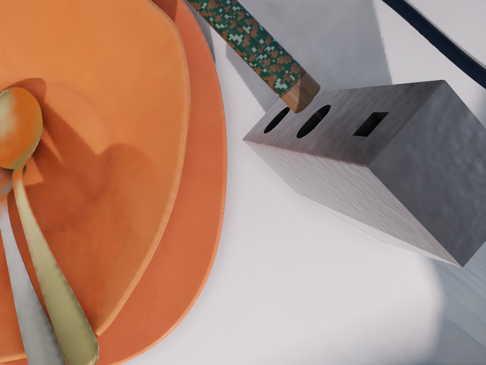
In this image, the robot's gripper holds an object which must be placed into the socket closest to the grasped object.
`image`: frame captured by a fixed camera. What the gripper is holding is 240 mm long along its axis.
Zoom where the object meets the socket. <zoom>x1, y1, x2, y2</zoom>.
<zoom>190, 0, 370, 180</zoom>
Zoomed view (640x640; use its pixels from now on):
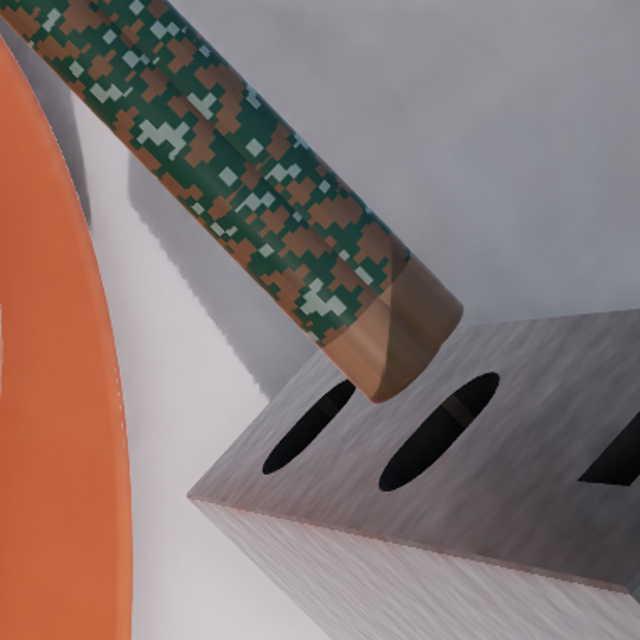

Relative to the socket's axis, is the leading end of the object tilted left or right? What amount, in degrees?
Right, 1°

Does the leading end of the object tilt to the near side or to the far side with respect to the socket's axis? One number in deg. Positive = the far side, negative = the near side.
-1

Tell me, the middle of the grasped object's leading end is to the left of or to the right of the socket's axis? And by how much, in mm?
Right, 3.9 mm

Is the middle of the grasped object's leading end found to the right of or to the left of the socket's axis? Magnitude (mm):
Right, 3.9 mm

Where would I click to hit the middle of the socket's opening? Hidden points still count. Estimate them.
x=438, y=431

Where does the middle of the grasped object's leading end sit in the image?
x=421, y=357

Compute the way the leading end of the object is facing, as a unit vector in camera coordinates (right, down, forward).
[0.71, 0.66, 0.25]

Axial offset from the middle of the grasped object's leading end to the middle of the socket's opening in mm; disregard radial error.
7.1 mm

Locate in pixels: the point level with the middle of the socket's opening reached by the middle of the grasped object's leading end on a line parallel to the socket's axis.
x=467, y=406
